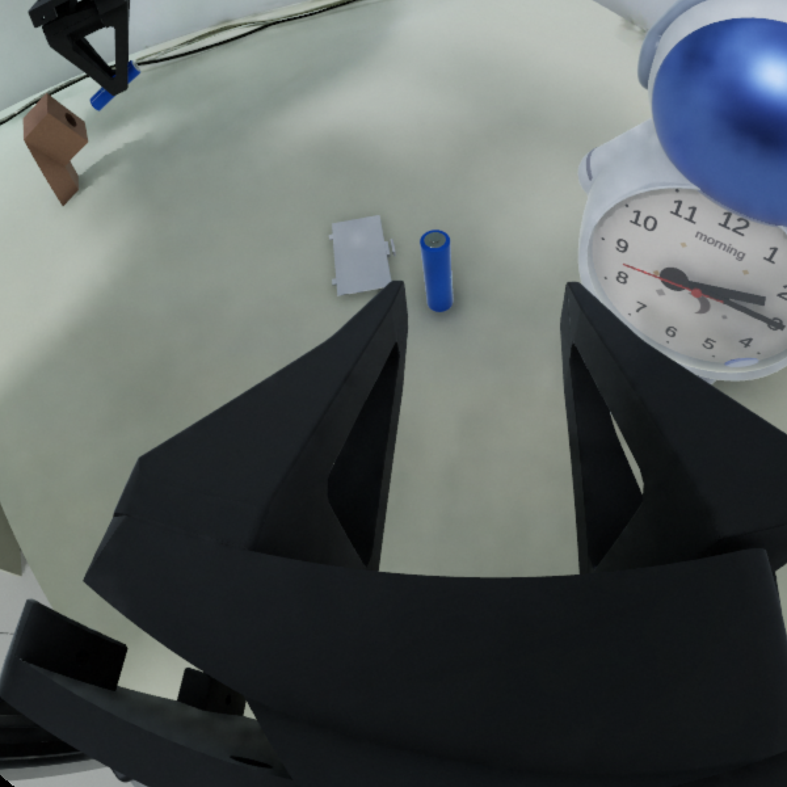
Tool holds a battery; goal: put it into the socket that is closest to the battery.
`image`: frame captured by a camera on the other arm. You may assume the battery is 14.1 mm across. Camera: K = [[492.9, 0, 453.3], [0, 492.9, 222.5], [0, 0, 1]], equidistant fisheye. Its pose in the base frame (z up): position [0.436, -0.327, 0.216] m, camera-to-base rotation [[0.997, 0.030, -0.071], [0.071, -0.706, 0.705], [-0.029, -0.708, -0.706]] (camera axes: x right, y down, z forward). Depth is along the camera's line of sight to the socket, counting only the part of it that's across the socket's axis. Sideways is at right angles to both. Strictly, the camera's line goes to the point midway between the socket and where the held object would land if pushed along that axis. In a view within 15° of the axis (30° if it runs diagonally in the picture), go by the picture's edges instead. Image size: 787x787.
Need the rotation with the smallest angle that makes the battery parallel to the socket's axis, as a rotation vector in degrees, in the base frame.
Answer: [0, 0, 0]

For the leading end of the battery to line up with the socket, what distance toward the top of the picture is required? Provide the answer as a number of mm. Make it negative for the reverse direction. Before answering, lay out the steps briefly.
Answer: Leading end at (94, 105), socket at (70, 119)
Gap along the axis ≈ 25.6 mm
Pushed straight in, it lands at (74, 125)
Its miss has a component of 6.2 px toward the bottom of the picture
Scale that way ≈ 1.12 px/mm
Offset = 6.2 / 1.12 = 5.5 mm
Final answer: +5.5

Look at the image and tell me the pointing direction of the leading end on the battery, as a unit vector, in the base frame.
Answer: [-0.77, -0.54, -0.34]

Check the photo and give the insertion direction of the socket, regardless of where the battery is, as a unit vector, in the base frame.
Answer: [-0.77, -0.54, -0.33]
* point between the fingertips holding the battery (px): (121, 89)
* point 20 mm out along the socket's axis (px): (86, 104)
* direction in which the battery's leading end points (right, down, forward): [-0.79, 0.60, -0.09]
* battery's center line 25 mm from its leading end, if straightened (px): (115, 85)
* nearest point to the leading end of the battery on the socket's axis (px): (90, 100)
